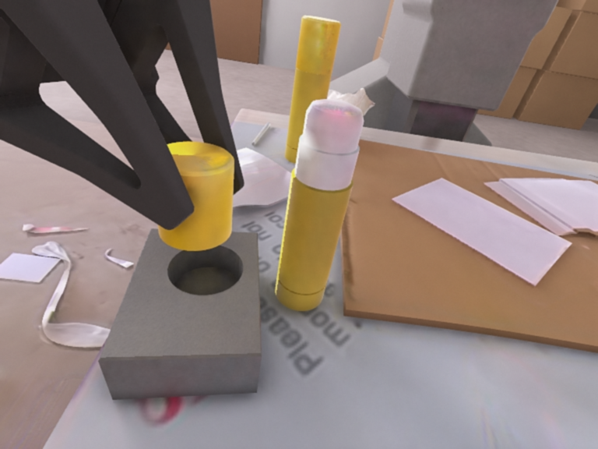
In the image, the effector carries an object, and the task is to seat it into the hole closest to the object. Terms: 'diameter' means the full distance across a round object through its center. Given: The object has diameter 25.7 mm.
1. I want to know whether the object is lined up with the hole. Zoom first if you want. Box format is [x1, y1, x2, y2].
[50, 100, 340, 390]
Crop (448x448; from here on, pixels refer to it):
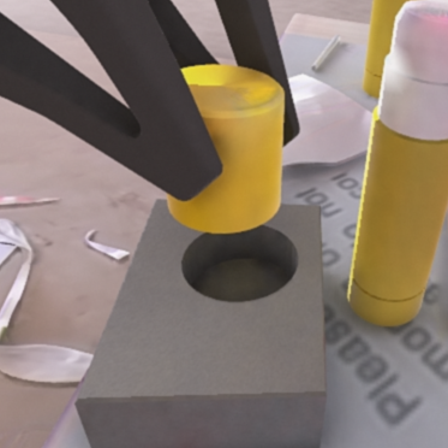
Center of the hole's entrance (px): [241, 259]
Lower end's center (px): [226, 199]
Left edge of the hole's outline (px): [181, 263]
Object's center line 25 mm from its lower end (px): [222, 103]
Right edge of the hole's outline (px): [298, 255]
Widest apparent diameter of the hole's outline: 117 px
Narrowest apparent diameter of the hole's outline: 79 px
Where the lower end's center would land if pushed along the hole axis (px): [229, 273]
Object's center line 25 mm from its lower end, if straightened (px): [221, 105]
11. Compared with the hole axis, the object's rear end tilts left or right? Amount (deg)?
0°
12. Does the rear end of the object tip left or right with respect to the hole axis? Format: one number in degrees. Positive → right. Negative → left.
0
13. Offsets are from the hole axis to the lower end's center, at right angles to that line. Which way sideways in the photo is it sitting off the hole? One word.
left
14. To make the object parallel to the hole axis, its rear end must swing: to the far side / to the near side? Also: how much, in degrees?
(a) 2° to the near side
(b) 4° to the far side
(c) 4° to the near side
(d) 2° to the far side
a
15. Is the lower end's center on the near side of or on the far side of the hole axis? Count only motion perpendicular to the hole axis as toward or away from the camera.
Near side
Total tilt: 2°
